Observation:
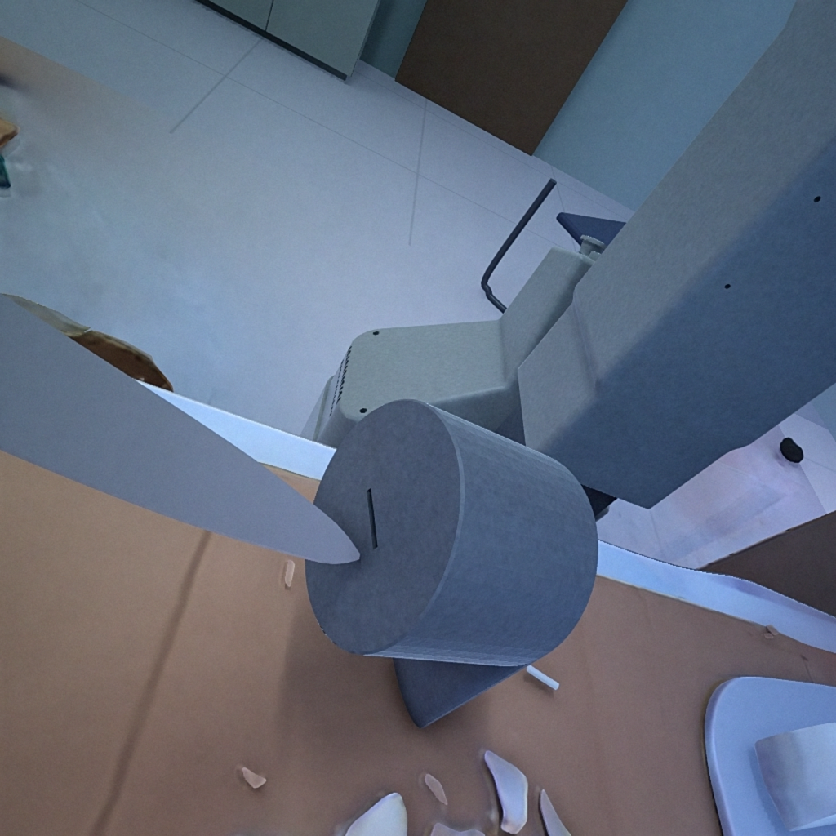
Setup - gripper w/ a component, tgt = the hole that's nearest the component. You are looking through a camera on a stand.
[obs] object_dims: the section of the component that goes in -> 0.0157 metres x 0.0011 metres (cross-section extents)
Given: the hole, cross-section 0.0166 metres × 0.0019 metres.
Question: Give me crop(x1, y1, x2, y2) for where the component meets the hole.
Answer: crop(140, 430, 460, 750)
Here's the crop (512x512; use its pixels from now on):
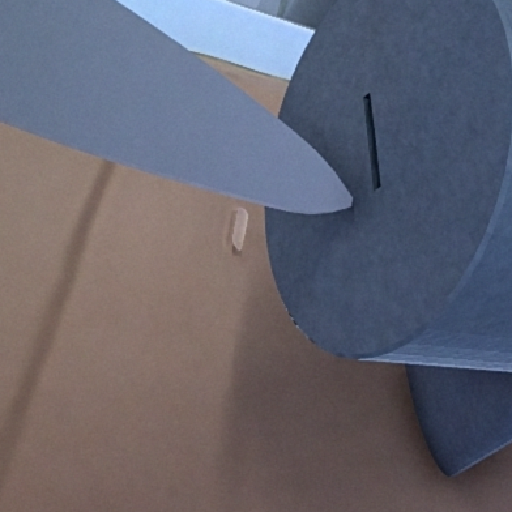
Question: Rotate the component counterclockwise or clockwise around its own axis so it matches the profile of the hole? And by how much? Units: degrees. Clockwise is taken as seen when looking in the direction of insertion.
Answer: Counterclockwise, 1°
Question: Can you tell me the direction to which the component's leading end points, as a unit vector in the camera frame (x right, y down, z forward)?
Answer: [0.47, 0.47, 0.75]
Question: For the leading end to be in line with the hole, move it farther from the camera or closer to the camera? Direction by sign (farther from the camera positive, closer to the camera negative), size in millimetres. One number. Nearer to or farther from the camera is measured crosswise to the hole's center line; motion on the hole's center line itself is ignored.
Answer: -1.2
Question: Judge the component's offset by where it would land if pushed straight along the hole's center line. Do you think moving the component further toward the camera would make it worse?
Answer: No
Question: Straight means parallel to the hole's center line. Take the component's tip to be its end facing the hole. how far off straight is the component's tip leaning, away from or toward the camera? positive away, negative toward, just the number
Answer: +18°
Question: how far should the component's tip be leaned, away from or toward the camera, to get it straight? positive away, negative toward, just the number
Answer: -18°
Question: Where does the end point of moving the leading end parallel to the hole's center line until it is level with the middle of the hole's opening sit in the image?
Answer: x=352, y=202
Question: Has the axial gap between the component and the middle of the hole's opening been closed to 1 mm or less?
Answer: Yes
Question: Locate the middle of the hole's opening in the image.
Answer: x=371, y=140
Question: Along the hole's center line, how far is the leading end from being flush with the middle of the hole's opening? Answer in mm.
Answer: 0.5 mm
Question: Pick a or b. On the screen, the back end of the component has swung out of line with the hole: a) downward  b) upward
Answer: b
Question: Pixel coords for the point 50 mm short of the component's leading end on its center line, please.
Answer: x=112, y=73
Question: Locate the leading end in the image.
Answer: x=350, y=202
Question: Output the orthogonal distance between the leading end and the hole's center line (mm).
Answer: 10.0 mm
